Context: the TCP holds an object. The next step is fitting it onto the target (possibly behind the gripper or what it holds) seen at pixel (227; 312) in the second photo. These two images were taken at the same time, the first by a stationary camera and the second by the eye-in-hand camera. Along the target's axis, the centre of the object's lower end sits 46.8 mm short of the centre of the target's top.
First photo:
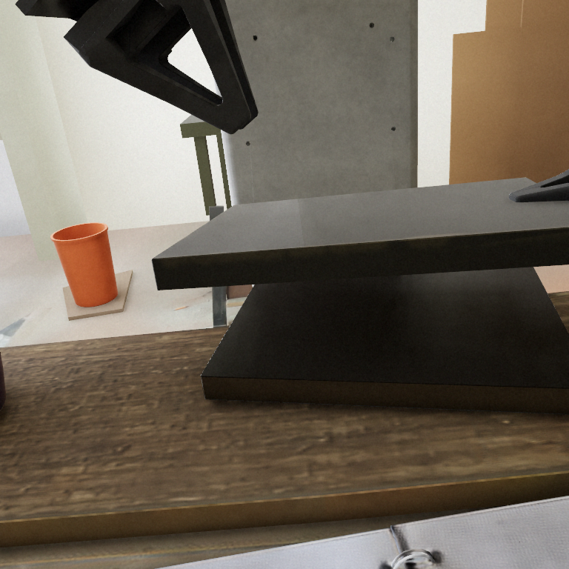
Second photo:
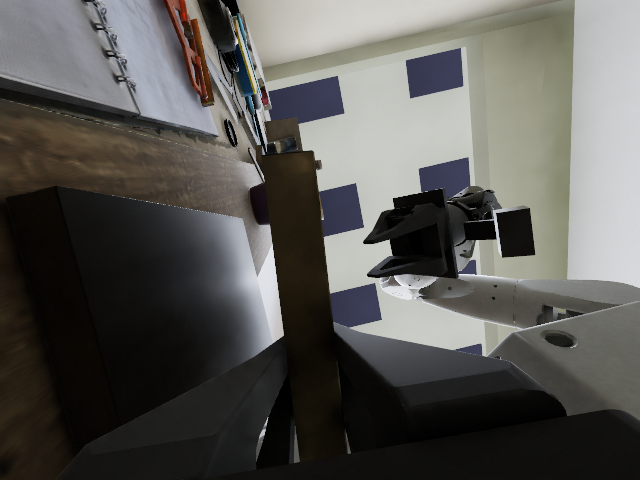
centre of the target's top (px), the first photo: (387, 313)
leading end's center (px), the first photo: (370, 238)
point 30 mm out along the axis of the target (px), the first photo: (386, 268)
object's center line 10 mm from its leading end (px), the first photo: (368, 221)
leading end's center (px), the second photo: (297, 299)
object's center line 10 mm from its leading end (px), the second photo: (310, 297)
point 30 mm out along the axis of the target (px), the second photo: (270, 302)
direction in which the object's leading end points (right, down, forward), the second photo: [-0.99, 0.12, -0.06]
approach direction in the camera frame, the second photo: [-0.97, 0.23, -0.01]
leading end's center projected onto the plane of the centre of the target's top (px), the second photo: (233, 314)
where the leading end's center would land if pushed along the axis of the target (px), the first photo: (372, 310)

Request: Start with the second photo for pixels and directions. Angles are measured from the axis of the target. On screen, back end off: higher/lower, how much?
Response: Lower, 6°

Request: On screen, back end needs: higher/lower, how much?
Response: Higher, 6°

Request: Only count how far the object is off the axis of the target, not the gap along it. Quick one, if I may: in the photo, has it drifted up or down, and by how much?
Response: Down, 1.9 mm

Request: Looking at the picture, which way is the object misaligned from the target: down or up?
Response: Down

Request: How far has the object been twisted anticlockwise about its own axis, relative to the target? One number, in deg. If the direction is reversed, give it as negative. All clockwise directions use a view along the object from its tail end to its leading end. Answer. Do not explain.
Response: +2

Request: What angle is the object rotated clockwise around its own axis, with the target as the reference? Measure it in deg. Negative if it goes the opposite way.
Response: -2

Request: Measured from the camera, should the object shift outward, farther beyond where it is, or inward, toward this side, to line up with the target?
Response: Inward

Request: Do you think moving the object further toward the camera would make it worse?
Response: No

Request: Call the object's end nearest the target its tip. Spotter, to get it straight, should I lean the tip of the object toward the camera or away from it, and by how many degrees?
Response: Away from the camera, 4°

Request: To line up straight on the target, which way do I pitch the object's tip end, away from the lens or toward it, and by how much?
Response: Away from the lens, 4°
